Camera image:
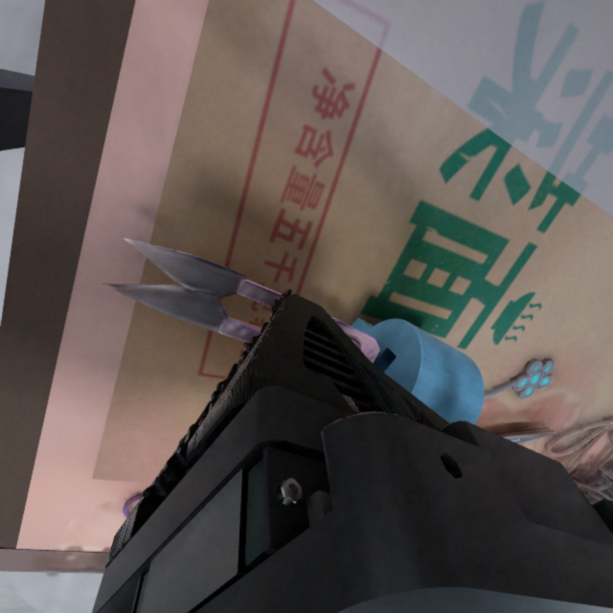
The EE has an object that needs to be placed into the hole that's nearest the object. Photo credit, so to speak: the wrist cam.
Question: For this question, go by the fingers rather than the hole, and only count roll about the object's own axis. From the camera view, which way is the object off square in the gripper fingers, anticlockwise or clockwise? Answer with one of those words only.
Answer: anticlockwise
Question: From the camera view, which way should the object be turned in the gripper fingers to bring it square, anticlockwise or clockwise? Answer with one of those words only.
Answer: clockwise
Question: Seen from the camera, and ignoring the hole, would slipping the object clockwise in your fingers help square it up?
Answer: Yes
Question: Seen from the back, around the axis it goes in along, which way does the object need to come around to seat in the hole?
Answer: Clockwise
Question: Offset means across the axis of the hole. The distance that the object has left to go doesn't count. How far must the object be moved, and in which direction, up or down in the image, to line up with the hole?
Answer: 3 mm down
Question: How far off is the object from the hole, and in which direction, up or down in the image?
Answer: 3 mm up
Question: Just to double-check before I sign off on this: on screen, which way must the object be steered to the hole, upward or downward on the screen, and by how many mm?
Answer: Downward, 3 mm
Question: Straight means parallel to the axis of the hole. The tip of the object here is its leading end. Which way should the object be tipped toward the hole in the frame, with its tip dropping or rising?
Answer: dropping
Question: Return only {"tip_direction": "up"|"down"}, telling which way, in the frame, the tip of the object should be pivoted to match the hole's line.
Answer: {"tip_direction": "down"}
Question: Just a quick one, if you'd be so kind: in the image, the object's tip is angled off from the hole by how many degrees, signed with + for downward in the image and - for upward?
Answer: -4°
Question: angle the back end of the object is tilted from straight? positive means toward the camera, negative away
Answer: +5°
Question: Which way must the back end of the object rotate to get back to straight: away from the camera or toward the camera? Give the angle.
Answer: Away from the camera, 5°
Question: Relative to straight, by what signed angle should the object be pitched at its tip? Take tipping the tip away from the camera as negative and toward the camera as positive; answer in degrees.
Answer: +5°
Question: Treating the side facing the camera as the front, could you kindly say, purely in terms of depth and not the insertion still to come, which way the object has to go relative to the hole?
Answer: Toward the front
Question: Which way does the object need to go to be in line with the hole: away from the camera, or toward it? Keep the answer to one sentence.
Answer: It needs to go toward the camera.
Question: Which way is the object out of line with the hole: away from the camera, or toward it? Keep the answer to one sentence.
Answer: It is out of line away from the camera.
